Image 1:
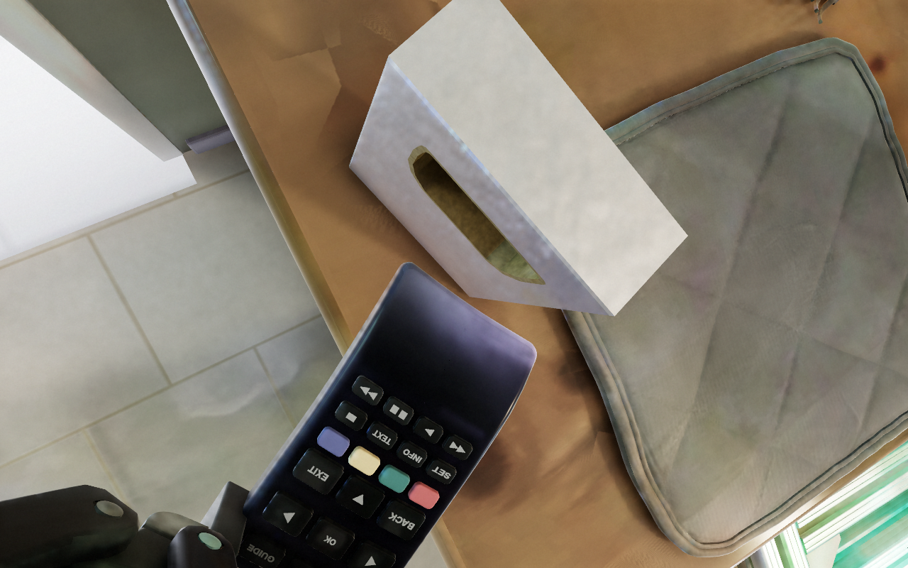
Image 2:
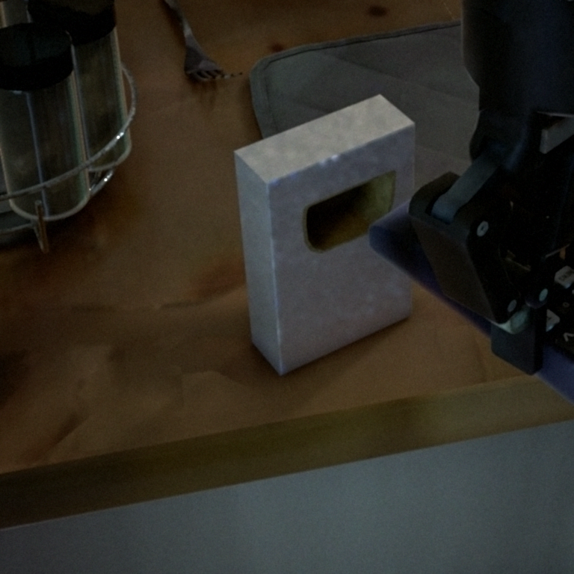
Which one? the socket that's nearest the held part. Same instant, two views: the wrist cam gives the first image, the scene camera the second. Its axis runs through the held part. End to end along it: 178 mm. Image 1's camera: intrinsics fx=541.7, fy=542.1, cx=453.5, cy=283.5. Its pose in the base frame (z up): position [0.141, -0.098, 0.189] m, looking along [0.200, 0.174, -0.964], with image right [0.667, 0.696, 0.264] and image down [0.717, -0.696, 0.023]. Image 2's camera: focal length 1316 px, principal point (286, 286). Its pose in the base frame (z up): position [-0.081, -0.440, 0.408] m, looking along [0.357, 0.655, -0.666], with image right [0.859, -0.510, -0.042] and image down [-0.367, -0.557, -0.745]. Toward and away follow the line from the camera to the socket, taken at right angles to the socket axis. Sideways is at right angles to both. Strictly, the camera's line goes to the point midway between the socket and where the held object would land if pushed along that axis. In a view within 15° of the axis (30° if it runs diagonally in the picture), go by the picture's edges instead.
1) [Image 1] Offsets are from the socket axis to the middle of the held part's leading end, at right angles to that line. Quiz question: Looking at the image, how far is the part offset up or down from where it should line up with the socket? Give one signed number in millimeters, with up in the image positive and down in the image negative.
-16.3 mm
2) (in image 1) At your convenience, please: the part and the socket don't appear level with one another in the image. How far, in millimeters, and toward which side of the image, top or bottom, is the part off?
Toward the bottom, 16.3 mm
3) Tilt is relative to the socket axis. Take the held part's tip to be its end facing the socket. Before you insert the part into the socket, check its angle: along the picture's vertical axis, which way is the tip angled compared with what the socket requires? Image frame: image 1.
Up
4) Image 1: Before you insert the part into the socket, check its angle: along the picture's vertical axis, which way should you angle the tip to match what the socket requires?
Down
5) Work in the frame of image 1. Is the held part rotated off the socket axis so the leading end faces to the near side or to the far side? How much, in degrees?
Near side, 10 degrees
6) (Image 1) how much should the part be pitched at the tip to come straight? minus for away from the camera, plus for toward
-10°
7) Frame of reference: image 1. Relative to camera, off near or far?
Near
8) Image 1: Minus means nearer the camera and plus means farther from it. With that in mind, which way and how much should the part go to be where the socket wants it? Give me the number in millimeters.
+1.9 mm
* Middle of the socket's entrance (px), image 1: (469, 220)
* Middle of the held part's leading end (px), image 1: (472, 301)
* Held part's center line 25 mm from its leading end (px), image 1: (419, 377)
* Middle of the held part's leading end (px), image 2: (399, 212)
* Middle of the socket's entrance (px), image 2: (349, 214)
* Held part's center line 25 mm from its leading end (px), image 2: (442, 243)
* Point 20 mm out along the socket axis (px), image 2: (375, 239)
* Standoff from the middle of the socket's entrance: 15.8 mm
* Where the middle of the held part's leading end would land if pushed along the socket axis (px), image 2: (379, 193)
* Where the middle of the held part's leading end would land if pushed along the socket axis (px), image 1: (512, 261)
